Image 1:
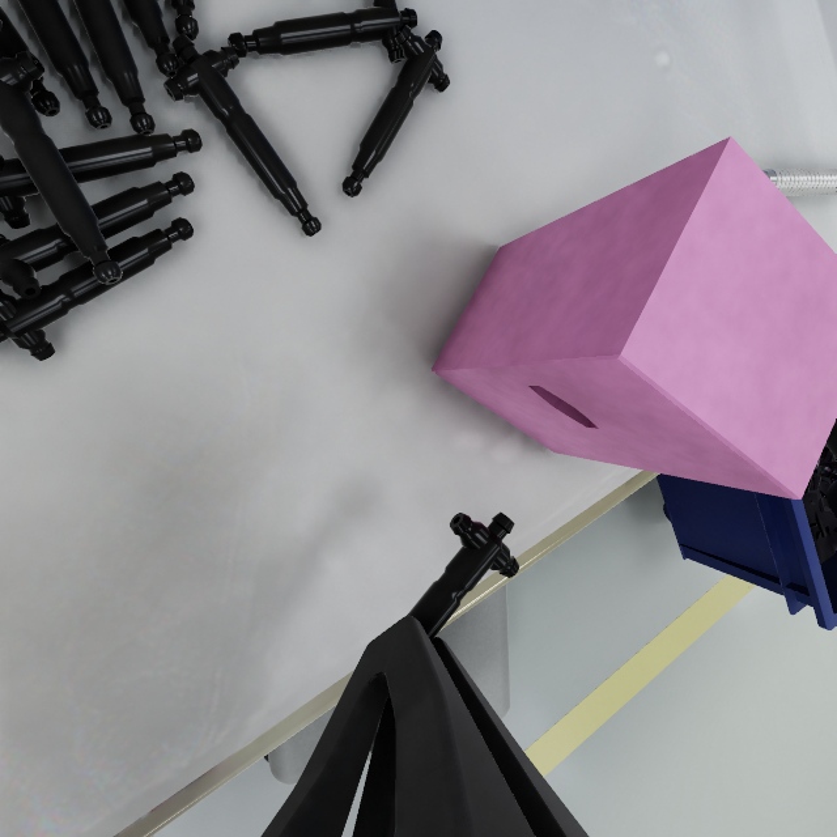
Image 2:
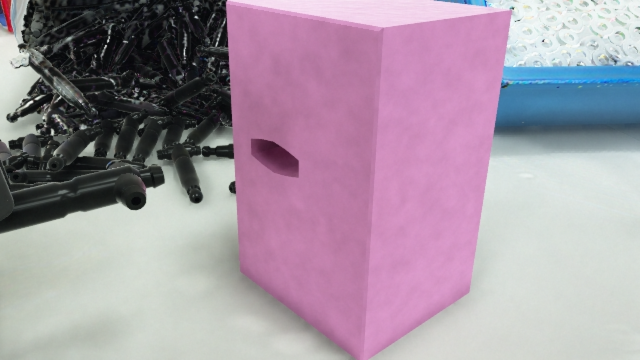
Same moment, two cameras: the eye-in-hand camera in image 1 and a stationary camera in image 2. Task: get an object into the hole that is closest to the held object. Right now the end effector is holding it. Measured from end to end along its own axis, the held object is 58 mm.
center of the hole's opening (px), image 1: (563, 407)
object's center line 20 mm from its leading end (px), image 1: (456, 581)
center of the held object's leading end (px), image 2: (161, 174)
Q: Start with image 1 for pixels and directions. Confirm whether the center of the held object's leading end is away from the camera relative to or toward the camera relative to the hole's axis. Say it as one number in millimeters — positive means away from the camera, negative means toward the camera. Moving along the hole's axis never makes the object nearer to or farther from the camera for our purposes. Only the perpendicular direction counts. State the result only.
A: -3.7
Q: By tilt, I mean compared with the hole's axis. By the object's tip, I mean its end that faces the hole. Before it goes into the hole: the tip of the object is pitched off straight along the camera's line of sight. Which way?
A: Away from the lens
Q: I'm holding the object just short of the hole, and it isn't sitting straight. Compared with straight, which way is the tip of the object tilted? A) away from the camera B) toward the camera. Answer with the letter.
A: A
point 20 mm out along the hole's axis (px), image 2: (212, 175)
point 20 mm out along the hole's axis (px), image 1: (529, 474)
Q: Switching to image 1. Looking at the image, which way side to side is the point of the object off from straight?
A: Right
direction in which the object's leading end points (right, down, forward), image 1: [0.65, -0.75, 0.14]
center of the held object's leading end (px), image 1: (507, 517)
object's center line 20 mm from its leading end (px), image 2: (75, 195)
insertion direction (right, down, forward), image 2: [0.75, -0.26, 0.61]
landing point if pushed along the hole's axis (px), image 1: (566, 404)
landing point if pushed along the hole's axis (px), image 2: (269, 144)
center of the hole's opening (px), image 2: (273, 157)
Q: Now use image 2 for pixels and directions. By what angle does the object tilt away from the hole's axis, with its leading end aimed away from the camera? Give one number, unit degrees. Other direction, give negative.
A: -11
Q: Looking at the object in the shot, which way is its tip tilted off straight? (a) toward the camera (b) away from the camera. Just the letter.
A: a
